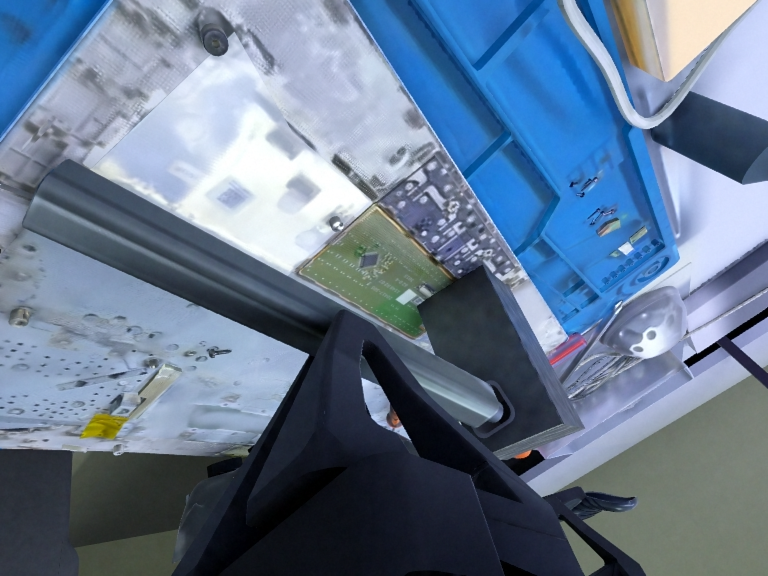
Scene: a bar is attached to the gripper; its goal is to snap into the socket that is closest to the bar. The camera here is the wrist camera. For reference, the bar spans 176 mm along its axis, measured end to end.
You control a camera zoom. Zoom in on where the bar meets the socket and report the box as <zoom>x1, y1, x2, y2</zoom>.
<zoom>380, 320, 560, 500</zoom>
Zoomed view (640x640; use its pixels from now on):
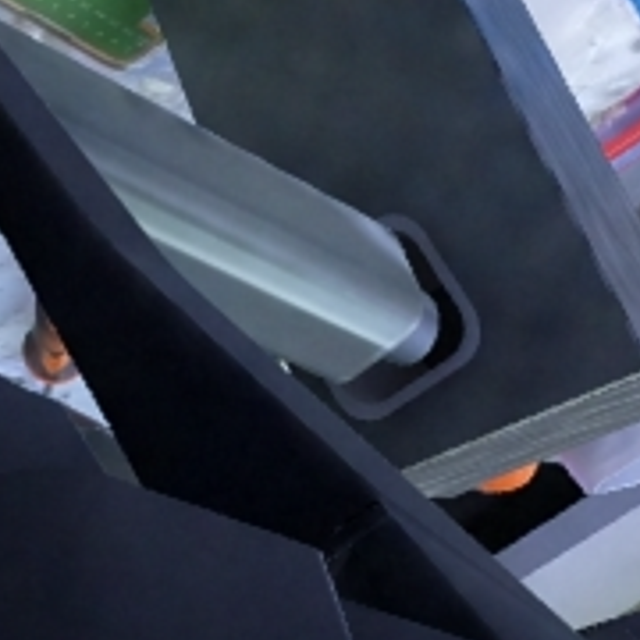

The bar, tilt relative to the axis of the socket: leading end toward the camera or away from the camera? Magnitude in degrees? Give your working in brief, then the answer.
If it were straight, the bar would be seen about 22° from end-on
It's seen about 40° from end-on
Its back end leans 40 - 22 = 18° away from the camera, so its leading end points toward the camera
Final answer: 18° toward

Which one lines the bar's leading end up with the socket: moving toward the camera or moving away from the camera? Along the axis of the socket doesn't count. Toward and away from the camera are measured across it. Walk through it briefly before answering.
Leading end at (407, 326), socket at (380, 315)
Gap along the axis ≈ 2.8 mm
Pushed straight in, it lands at (416, 328)
Its miss has a component of 37.4 px toward the camera
Scale that way ≈ 7.51 px/mm
Offset = 37.4 / 7.51 = 5.0 mm
Final answer: away

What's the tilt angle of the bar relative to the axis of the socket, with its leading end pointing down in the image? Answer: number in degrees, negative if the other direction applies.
10
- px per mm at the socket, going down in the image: 7.9
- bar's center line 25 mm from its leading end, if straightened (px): (324, 310)
